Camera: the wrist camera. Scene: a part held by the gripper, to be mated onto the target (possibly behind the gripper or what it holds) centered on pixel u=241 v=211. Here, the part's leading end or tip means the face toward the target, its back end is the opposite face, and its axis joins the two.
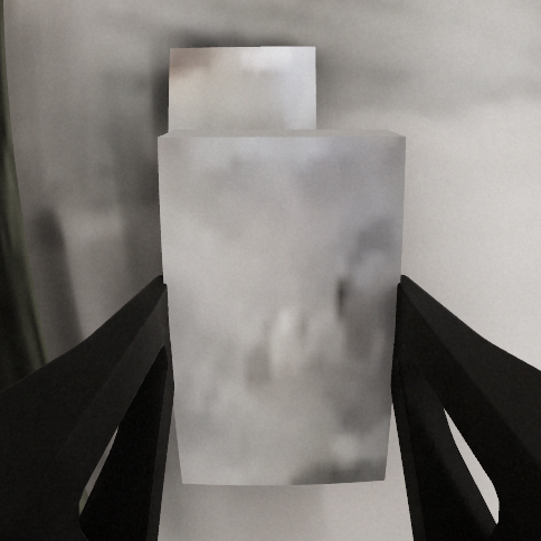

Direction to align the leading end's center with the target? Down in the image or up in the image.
Up

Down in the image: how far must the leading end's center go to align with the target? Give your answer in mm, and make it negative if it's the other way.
-19.8

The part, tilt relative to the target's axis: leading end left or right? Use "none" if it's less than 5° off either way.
none

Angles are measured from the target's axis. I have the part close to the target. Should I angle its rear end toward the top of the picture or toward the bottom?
Top

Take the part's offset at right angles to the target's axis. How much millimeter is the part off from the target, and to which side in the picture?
9.2 mm to the right
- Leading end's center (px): [281, 302]
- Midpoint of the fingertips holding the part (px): [282, 299]
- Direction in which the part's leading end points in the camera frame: [-0.04, -0.11, 0.99]

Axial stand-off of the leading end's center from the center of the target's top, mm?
Unclear from nearly end-on: roughly 0 to 10 mm. A side view would help.
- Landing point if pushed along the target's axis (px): [281, 295]
